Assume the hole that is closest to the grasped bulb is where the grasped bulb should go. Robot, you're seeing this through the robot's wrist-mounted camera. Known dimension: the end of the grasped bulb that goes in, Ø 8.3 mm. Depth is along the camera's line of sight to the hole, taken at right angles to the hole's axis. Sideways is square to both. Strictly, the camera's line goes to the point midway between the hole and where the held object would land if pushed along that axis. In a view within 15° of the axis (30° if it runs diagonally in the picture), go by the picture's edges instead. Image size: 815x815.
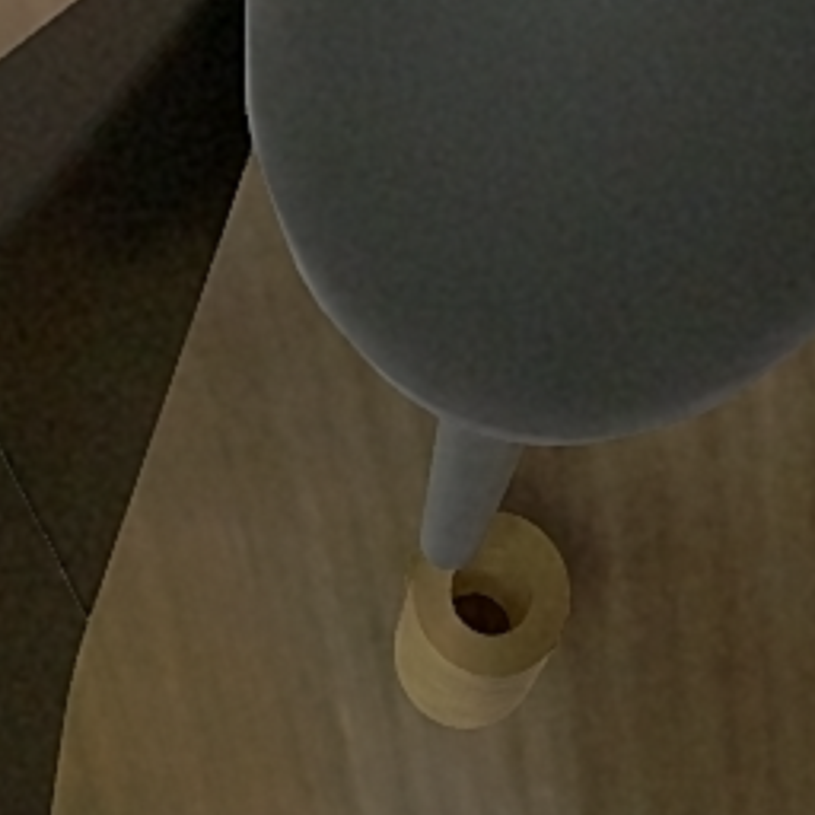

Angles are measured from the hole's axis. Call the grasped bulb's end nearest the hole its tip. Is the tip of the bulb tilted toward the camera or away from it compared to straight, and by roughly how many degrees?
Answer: Toward the camera, 8°
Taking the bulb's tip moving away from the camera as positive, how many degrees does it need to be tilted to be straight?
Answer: 8°
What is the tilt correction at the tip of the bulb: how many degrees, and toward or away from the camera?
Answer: 8° away from the camera
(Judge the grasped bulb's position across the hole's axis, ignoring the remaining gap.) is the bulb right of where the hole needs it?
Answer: no
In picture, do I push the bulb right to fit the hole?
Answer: Yes
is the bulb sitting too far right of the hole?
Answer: no
